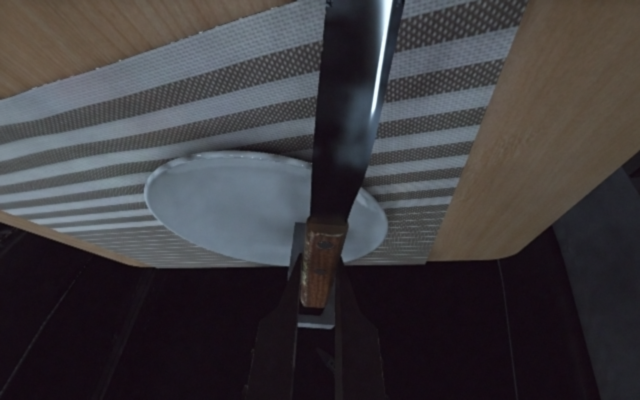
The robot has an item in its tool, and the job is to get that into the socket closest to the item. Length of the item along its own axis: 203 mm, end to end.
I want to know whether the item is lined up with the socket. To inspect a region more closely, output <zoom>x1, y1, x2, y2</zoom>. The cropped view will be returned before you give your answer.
<zoom>260, 250, 360, 350</zoom>
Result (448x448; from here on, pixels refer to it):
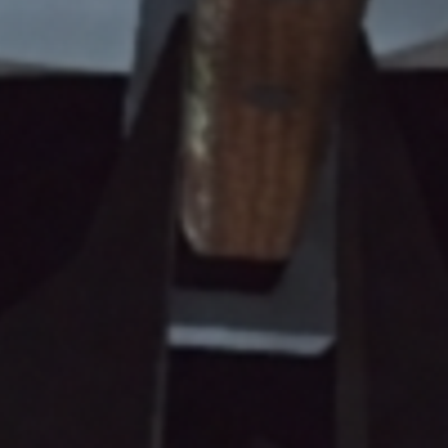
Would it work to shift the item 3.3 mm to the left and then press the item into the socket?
Not yet. Swing the item's tail end 6° toward the bottom of the picture, pivoting on its leading end. Then make that move, and slide it straight in.
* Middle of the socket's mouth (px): x=222, y=236
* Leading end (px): x=245, y=217
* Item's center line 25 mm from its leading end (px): x=254, y=165
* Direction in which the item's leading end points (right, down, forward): [-0.07, 0.62, 0.78]
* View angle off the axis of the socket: 9°
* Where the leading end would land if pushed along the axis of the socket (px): x=241, y=241
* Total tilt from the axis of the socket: 6°
